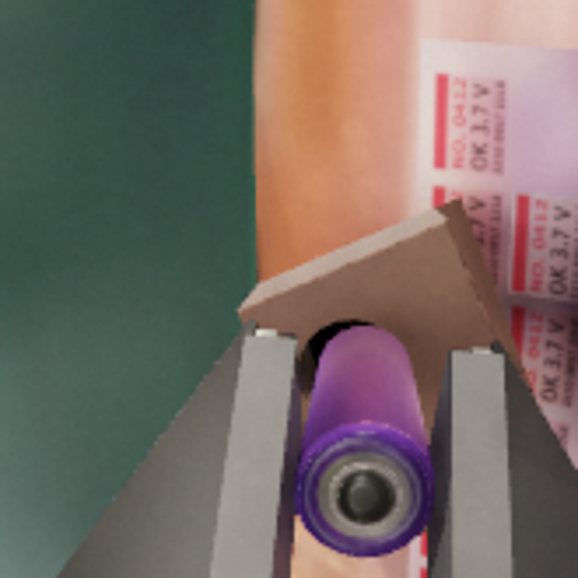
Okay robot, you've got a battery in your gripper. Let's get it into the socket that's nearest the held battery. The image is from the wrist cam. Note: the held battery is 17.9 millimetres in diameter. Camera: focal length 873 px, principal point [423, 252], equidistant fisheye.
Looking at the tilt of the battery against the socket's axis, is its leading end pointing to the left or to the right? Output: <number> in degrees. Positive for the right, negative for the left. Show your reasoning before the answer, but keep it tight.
Leading end at [364, 369]
50 mm back along its center line: [364, 457]
If it were straight, that would be at [362, 460]
The difference has a component of 1.6 px to the right
At about 7.19 px/mm, that's 1.6 / 7.19 = 0.2 mm
Its rear end leans asin(0.2 / 50) = 0° that way
=> 0

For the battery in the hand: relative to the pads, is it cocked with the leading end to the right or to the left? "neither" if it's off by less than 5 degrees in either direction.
neither

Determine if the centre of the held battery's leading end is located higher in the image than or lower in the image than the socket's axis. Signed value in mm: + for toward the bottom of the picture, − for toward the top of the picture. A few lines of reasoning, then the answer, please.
Leading end at [364, 369], socket at [351, 372]
Gap along the axis ≈ 5.9 mm
Pushed straight in, it lands at [365, 362]
Its miss has a component of 10.1 px toward the top of the picture
Scale that way ≈ 4.79 px/mm
Offset = 10.1 / 4.79 = 2.1 mm
=> -2.1

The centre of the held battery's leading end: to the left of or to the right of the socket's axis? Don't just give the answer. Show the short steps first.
Leading end at [364, 369], socket at [351, 372]
Gap along the axis ≈ 5.9 mm
Pushed straight in, it lands at [365, 362]
Its miss has a component of 13.4 px to the right
Scale that way ≈ 4.96 px/mm
Offset = 13.4 / 4.96 = 2.7 mm
=> Right
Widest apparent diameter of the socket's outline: 108 px
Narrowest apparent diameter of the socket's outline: 103 px
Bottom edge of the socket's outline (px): [352, 424]
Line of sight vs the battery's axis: 14 degrees
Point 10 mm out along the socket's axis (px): [350, 386]
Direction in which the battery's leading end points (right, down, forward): [-0.06, -0.11, 0.99]
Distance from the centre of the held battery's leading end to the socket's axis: 3.4 mm
